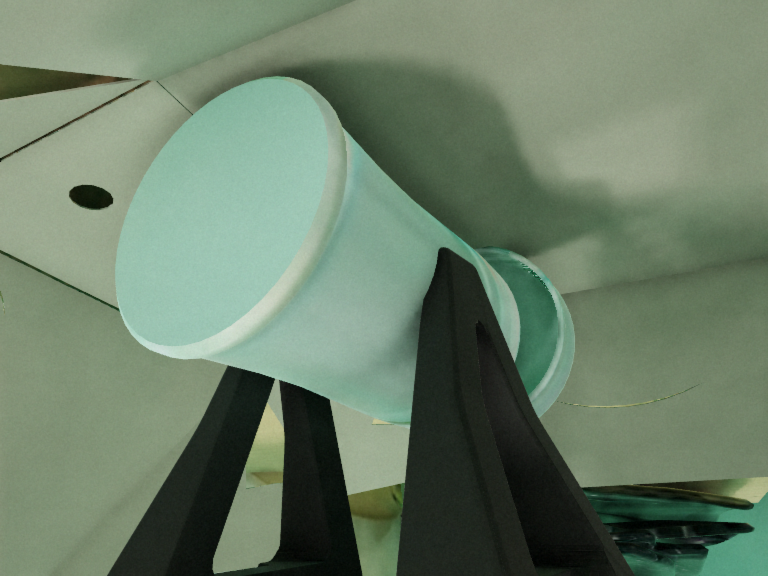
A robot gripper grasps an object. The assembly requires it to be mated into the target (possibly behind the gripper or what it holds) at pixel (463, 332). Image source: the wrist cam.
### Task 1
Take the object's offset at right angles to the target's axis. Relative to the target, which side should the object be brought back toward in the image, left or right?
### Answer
Right
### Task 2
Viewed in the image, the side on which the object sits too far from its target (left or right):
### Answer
Left
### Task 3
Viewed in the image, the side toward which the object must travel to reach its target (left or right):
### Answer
Right
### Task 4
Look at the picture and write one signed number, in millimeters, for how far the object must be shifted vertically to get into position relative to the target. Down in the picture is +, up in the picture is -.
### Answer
-2.0 mm
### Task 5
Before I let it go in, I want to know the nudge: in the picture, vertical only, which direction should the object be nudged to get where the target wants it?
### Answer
Up
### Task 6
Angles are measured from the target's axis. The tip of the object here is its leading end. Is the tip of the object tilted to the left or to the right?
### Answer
The tip is tilted to the right.
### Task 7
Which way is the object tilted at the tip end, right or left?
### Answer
Right
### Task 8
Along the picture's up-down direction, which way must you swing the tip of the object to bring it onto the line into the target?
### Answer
Downward
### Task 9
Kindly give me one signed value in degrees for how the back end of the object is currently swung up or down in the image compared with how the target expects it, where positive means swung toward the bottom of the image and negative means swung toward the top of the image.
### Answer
+1.9°
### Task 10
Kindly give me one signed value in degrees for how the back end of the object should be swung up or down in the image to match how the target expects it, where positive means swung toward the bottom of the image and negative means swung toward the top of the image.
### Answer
-1.9°
